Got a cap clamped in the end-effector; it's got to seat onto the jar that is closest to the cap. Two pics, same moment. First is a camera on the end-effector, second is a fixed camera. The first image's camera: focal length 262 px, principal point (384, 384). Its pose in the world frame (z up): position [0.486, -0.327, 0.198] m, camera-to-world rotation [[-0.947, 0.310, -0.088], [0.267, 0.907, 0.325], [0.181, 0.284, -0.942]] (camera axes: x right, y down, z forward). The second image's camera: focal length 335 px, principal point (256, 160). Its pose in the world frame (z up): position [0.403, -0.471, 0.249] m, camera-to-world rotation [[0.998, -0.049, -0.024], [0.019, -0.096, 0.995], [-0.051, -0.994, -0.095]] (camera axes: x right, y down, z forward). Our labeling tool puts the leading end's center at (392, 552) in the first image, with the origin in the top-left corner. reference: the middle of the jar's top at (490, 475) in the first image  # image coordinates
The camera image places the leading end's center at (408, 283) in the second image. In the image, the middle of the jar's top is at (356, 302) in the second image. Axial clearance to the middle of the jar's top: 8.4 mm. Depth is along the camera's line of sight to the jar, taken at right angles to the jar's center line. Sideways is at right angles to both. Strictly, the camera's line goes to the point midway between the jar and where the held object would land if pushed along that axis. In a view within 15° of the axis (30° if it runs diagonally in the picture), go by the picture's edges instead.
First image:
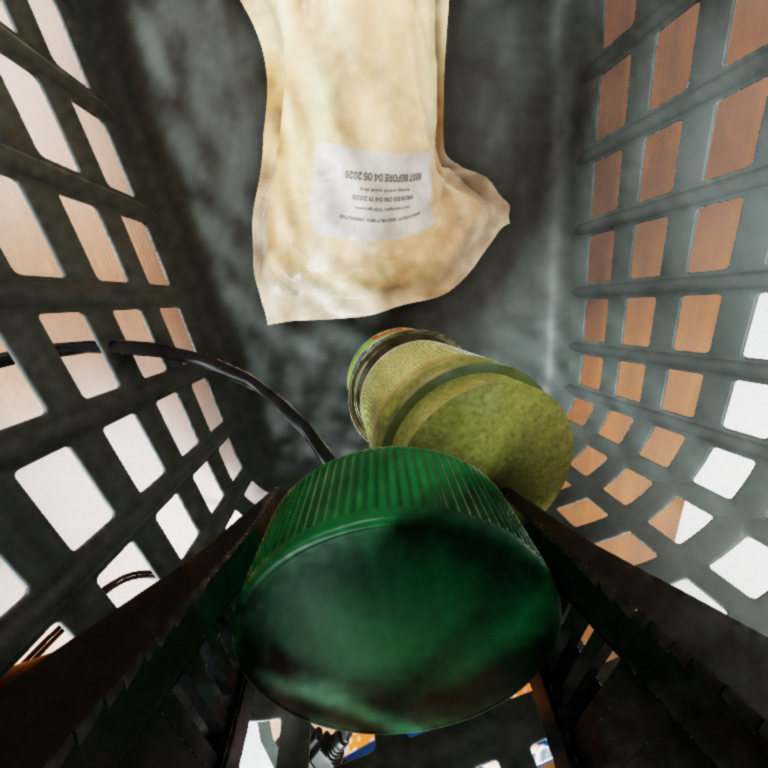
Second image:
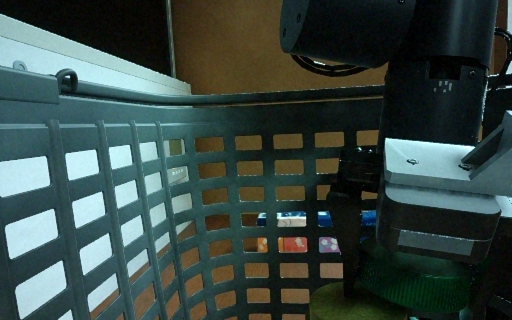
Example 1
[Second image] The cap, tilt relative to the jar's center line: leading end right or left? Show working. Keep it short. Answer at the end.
Leading end at (408, 283)
10 mm back along its center line: (410, 268)
If it were straight, that would be at (407, 268)
The difference has a component of 2.5 px right
At about 1.72 px/mm, that's 2.5 / 1.72 = 1.5 mm
Its tail end leans asin(1.5 / 10) = 9° that way, so its leading end points left
Answer: Left
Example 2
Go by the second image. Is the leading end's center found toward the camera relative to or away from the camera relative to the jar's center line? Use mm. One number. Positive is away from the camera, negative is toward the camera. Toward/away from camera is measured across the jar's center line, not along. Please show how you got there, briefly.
The second image: leading end at (408, 283), jar at (356, 302)
The first image: leading end at (392, 552), jar at (490, 475)
Let g be the gap along the axis, d the offset away from the second image's camera, and s the offset to the right in the second image
s ≈ 31.2 mm
In the second image it looks 13.9 mm out along the axis: 0.88 g + 0.47 d - 0.04 s = 13.9
In the first image it looks -33.4 mm across the axis (right is positive): -0.71 d - 0.71 s = -33.4
Solving: g = 8.8 mm, d = 15.8 mm
Answer: 15.8
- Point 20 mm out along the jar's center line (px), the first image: (538, 527)
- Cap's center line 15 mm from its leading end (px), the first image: (397, 617)
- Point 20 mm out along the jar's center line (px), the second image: (355, 271)
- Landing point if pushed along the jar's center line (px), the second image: (408, 296)
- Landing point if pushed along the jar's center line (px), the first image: (386, 527)
